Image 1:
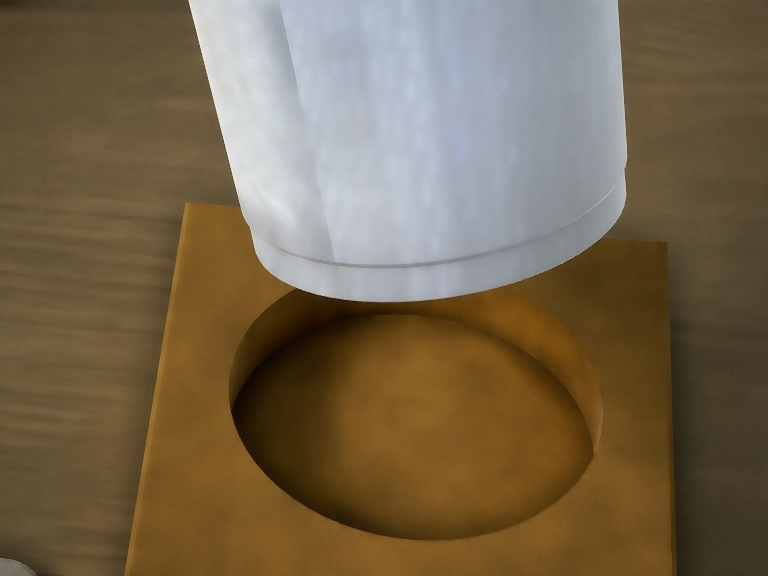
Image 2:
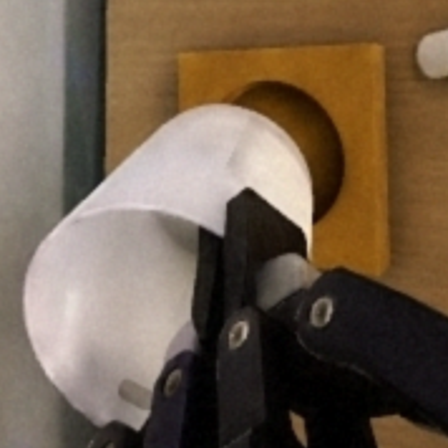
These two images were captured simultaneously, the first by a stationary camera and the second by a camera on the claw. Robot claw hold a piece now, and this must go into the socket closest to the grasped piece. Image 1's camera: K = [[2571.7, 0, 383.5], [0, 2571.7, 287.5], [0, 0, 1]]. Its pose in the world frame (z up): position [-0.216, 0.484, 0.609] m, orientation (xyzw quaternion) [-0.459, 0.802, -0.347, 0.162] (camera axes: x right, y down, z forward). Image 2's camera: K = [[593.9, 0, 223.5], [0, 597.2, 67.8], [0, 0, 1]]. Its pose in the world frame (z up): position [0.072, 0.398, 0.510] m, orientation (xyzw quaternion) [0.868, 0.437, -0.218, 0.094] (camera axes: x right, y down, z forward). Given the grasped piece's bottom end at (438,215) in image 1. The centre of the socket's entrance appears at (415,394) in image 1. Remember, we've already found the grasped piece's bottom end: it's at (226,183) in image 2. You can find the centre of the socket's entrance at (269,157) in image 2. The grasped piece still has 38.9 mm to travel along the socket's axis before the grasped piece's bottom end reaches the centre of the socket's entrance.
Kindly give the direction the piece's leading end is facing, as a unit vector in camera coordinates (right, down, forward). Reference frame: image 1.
[0.16, 0.88, 0.44]

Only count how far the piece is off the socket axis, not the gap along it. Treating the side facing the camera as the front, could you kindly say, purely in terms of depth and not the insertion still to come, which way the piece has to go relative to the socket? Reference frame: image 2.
Toward the front

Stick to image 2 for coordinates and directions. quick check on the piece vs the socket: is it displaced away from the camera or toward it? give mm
away from the camera, 2.8 mm

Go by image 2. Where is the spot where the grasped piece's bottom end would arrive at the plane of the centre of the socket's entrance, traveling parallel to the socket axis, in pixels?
(267,170)

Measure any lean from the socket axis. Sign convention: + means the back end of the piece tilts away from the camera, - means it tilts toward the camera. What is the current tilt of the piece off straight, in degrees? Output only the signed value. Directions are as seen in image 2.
-8

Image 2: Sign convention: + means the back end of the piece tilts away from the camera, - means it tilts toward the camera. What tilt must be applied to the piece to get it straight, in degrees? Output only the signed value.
+8

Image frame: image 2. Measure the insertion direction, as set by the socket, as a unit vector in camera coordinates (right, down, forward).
[0.46, 0.03, 0.89]

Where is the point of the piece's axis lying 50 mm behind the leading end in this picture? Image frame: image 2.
(192,258)

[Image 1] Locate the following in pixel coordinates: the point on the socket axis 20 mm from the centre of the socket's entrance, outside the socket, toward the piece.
(423,317)

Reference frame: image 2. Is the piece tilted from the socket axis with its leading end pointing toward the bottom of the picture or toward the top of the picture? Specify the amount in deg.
up, 21°

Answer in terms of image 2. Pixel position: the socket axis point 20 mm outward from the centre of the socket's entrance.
(250,162)

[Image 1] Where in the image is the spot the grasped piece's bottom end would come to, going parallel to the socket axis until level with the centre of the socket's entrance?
(423,371)

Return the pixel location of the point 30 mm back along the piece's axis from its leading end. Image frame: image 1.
(411,53)
